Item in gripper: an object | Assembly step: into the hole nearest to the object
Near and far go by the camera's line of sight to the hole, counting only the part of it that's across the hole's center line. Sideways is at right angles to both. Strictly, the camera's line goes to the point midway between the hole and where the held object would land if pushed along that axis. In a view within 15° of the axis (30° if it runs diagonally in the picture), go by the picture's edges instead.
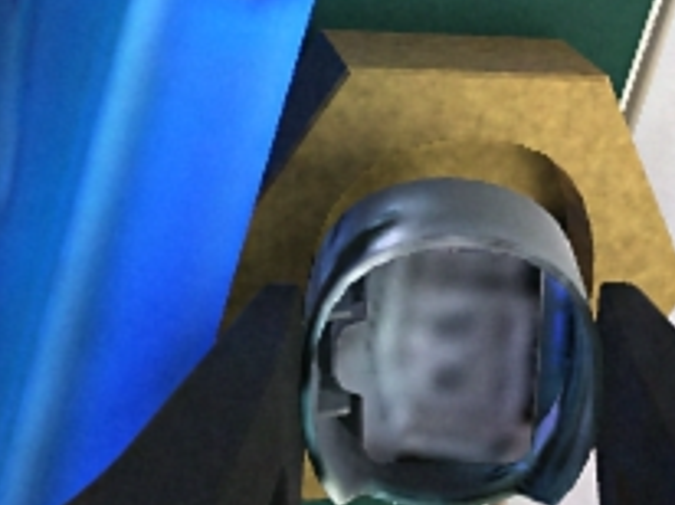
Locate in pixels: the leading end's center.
(443, 321)

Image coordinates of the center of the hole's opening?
(454, 292)

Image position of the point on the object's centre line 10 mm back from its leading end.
(450, 378)

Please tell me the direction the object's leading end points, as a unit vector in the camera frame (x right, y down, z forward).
[-0.04, -0.23, 0.97]

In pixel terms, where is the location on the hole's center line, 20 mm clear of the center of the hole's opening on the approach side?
(519, 399)

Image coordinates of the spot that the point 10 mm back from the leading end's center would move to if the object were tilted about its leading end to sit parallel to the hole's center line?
(476, 378)

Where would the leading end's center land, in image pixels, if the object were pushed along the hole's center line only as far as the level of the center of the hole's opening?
(410, 264)

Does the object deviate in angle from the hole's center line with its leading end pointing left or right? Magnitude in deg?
10.7 degrees right

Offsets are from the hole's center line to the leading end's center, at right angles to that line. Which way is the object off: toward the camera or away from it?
Toward the camera, 5 mm.

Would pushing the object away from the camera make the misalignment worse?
No

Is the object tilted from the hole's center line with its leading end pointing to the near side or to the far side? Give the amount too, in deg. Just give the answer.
7.2 degrees to the far side

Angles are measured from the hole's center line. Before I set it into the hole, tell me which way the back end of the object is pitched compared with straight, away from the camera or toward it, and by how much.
Toward the camera by 7.2°

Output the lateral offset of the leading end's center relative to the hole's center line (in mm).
6
